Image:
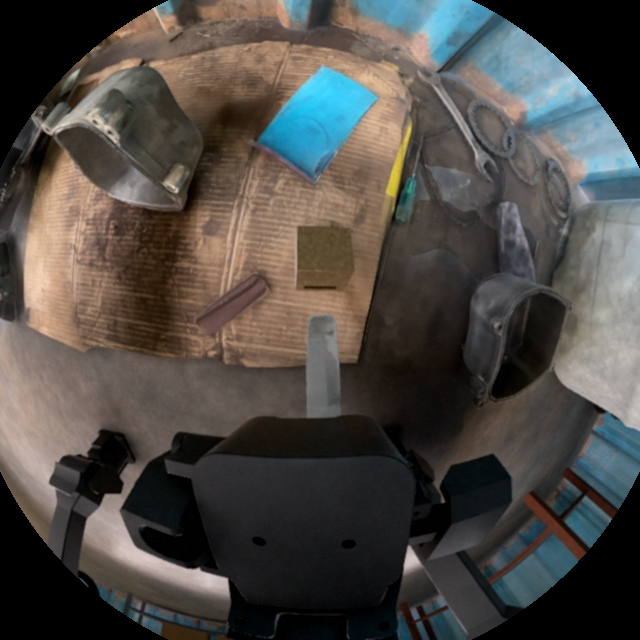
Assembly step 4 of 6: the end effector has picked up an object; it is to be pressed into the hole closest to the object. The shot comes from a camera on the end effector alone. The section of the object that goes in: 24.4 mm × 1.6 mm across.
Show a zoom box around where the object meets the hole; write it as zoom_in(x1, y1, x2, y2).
zoom_in(230, 270, 400, 440)
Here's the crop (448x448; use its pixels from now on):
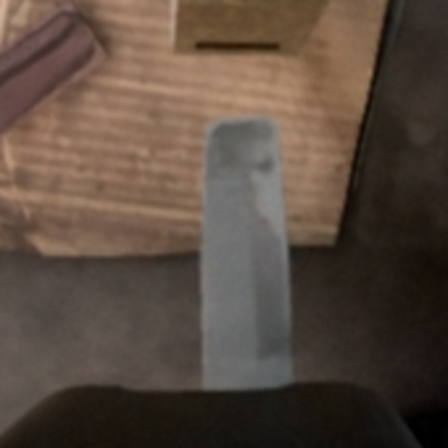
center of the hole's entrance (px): (238, 46)
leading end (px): (242, 117)
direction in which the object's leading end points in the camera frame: [-0.02, -0.94, 0.33]
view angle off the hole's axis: 68.0°
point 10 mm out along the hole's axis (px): (239, 73)
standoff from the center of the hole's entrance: 27.8 mm
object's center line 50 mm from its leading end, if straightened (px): (248, 280)
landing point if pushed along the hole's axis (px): (239, 35)
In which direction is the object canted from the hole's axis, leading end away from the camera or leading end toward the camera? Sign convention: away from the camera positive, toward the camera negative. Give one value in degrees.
5.0
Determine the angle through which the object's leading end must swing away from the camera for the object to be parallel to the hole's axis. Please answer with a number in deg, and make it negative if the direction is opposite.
-5.0
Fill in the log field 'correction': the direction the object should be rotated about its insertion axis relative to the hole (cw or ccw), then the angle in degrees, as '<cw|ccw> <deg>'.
cw 12.6
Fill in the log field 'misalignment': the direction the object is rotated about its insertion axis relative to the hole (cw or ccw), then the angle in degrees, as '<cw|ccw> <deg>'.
ccw 12.6
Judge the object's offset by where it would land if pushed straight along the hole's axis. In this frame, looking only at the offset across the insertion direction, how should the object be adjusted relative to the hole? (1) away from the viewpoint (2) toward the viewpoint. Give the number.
1
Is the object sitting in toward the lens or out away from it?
in
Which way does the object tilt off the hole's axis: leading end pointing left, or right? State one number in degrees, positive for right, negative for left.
0.5
